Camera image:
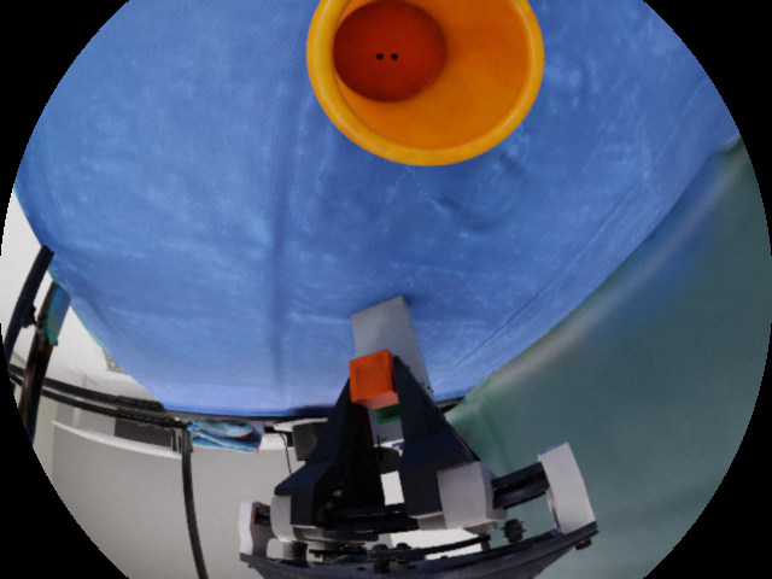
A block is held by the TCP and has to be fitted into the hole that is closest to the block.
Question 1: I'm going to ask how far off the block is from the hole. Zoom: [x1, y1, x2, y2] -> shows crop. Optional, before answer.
[350, 320, 480, 450]
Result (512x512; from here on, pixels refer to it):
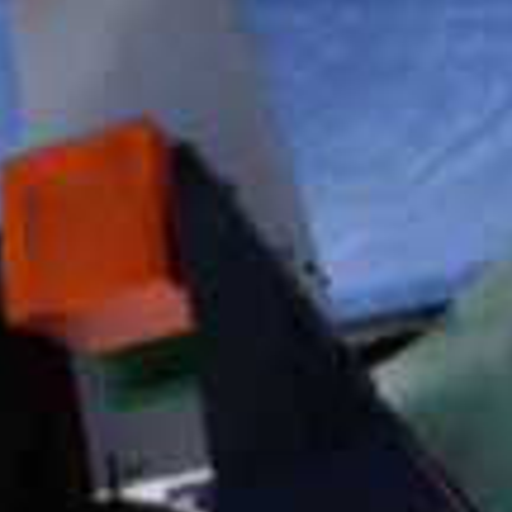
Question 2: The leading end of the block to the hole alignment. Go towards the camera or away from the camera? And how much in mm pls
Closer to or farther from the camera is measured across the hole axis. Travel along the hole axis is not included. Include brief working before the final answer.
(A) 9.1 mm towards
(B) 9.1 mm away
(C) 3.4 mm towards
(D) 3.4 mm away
Leading end at x=151, y=262, hole at x=177, y=308
Gap along the axis ≈ 27.5 mm
Pushed straight in, it lands at x=206, y=290
Its miss has a component of 17.8 px towards the camera
Scale that way ≈ 5.16 px/mm
Offset = 17.8 / 5.16 = 3.4 mm
Final answer: D
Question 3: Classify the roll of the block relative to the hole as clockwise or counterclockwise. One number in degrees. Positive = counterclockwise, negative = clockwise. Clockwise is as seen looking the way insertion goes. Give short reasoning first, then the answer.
Across its leading end, its midline runs from x=142, y=190 to x=161, y=337
Matched to the hole, that would run from x=139, y=191 to x=165, y=336
So it's rolled about 3° clockwise
Final answer: -3
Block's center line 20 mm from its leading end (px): x=91, y=227
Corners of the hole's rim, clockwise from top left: x=99, y=261, x=229, y=222, x=262, y=357, x=124, y=393
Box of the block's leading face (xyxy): [74, 169, 238, 354]
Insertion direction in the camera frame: [0.36, 0.50, 0.78]
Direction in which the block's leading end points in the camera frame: [0.44, 0.54, 0.72]
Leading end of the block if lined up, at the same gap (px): x=119, y=283
